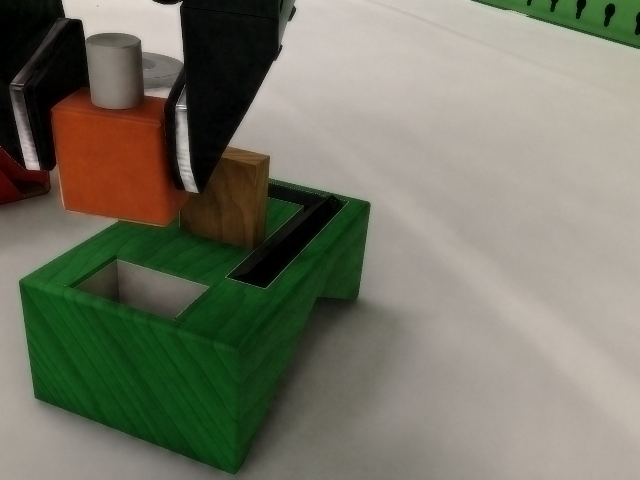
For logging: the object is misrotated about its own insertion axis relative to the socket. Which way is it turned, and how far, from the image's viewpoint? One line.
counterclockwise 12.2 degrees
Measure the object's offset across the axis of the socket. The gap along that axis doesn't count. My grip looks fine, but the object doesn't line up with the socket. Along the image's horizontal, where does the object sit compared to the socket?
To the left of it.
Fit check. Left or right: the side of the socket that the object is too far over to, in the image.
Left
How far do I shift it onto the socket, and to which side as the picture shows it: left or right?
2.5 mm to the right
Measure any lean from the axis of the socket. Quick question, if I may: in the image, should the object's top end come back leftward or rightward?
It should come back 1.8° rightward.
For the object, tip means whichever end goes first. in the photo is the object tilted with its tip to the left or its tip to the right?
right
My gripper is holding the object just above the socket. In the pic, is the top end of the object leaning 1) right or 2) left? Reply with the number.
2
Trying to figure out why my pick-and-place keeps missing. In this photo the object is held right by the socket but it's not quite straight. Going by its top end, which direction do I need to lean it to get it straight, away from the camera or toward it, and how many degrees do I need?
Away from the camera, 4.4°
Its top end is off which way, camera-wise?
Toward the camera.
